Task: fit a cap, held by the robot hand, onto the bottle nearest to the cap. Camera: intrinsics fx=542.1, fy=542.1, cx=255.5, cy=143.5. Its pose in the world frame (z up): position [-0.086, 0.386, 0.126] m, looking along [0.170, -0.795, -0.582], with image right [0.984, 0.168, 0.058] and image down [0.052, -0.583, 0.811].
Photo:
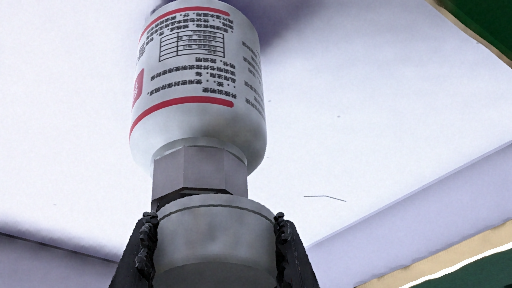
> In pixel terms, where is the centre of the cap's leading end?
[215, 225]

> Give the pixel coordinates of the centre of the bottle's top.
[198, 212]

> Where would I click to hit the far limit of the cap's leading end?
[215, 252]

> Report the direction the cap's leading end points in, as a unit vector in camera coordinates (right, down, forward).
[-0.02, -0.81, 0.59]

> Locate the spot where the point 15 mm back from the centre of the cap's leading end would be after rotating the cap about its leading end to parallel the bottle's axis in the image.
[216, 286]

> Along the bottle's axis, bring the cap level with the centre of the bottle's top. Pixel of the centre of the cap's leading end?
[215, 212]

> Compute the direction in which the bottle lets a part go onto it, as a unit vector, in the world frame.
[0.00, 0.00, -1.00]

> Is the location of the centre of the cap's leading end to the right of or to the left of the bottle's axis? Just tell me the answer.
Right

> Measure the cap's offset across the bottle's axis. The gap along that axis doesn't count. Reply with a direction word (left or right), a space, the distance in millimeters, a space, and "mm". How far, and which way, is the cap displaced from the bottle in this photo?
right 4.1 mm

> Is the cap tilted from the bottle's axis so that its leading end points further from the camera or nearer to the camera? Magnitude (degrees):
0°

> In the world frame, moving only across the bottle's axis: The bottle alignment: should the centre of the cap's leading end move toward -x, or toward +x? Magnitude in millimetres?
-x, 4.1 mm

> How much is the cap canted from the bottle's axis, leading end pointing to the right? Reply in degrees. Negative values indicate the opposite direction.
2

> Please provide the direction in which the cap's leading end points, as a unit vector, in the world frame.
[0.04, 0.00, -1.00]

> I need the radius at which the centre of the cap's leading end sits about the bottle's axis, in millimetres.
4.1 mm
